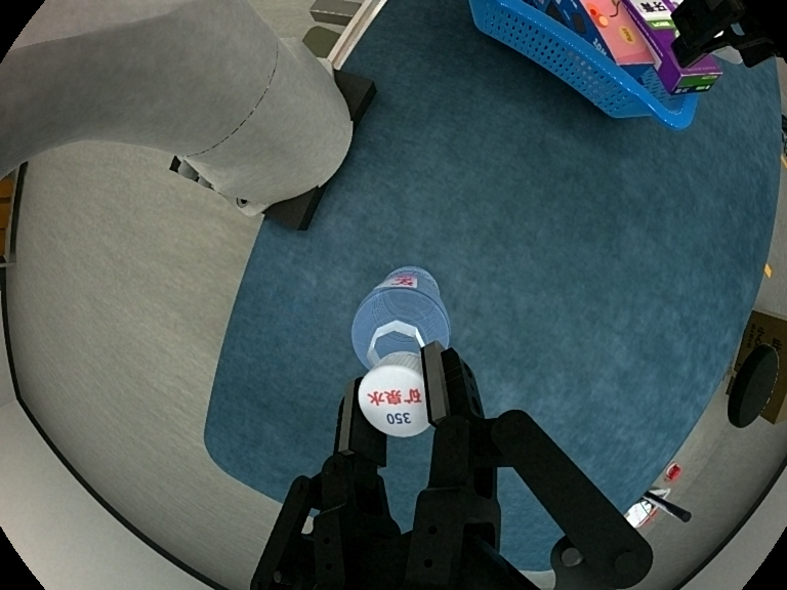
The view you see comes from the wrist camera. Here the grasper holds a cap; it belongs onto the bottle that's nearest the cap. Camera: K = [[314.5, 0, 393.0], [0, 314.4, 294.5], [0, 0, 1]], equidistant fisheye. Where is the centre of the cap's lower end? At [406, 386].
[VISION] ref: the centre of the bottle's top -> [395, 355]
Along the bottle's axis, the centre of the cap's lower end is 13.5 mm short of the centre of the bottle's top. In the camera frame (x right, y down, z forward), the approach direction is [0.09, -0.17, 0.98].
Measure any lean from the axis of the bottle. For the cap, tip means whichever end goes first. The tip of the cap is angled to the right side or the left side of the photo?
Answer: It is angled to the right side.

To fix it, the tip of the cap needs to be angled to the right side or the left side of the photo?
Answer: It needs to be angled to the left side.

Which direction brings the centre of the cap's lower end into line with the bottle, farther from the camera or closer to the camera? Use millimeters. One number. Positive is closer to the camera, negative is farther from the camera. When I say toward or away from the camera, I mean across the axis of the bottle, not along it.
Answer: +8.3

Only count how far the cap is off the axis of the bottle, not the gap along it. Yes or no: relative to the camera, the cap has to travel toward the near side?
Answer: Yes

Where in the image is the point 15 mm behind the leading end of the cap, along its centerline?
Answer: [396, 402]

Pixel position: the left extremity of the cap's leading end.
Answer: [372, 376]

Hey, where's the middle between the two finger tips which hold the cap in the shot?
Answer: [402, 383]

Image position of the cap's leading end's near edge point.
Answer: [413, 352]

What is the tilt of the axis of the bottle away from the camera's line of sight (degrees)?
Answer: 21°

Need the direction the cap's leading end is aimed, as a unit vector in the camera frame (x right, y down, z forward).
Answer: [0.31, -0.15, 0.94]

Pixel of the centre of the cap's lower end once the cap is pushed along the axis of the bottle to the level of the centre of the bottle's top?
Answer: [408, 374]
